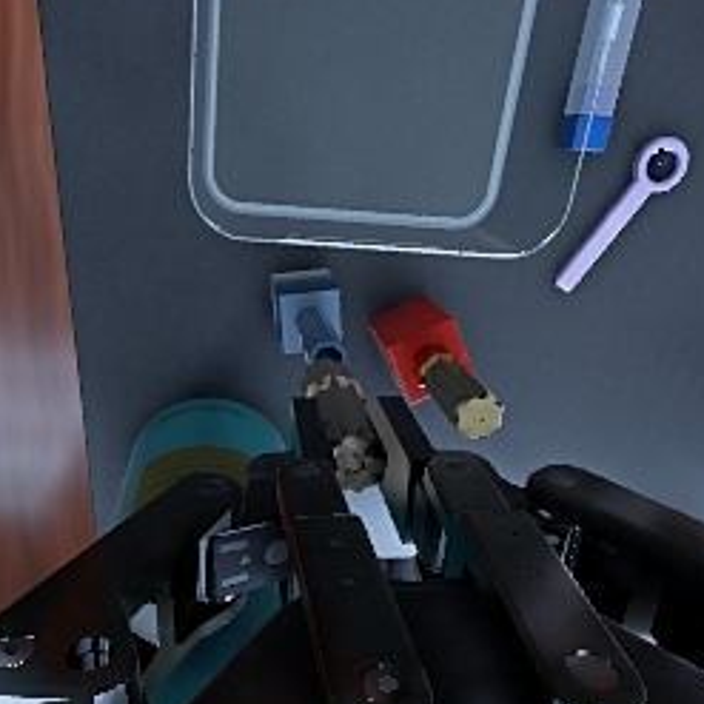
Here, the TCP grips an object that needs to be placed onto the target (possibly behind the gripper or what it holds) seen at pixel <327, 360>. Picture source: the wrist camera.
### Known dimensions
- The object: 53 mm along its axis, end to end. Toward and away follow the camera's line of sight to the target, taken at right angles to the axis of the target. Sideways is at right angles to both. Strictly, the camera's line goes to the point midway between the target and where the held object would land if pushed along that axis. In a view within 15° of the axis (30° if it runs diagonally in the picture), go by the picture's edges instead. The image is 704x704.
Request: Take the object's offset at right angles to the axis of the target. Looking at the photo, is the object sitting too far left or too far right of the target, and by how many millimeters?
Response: Too far left, 3.0 mm
